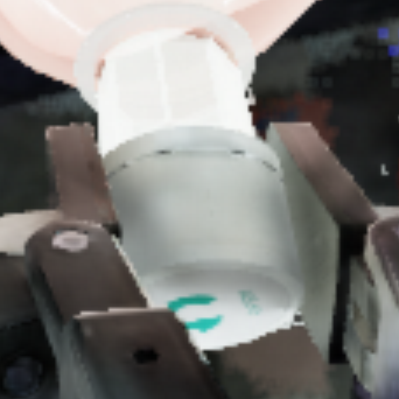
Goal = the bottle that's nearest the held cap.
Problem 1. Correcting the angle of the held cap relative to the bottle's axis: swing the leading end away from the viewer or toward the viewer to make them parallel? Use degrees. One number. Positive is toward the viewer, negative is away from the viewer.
-4
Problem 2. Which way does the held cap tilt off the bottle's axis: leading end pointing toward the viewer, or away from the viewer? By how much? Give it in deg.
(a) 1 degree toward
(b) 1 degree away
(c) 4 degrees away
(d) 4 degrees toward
d
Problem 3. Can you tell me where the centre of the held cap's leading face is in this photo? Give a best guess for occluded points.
[183, 178]
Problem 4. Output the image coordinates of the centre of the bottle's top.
[179, 168]
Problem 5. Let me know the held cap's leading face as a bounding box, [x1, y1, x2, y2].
[88, 122, 279, 226]
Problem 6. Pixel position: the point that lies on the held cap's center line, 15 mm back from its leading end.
[196, 261]
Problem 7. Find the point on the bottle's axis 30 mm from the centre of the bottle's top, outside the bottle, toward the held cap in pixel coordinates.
[206, 333]
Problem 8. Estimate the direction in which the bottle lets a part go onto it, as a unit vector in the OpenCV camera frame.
[-0.02, -0.69, 0.73]
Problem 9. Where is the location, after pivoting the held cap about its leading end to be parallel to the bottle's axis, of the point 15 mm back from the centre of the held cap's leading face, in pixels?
[196, 257]
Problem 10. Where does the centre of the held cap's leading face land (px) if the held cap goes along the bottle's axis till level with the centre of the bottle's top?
[180, 160]
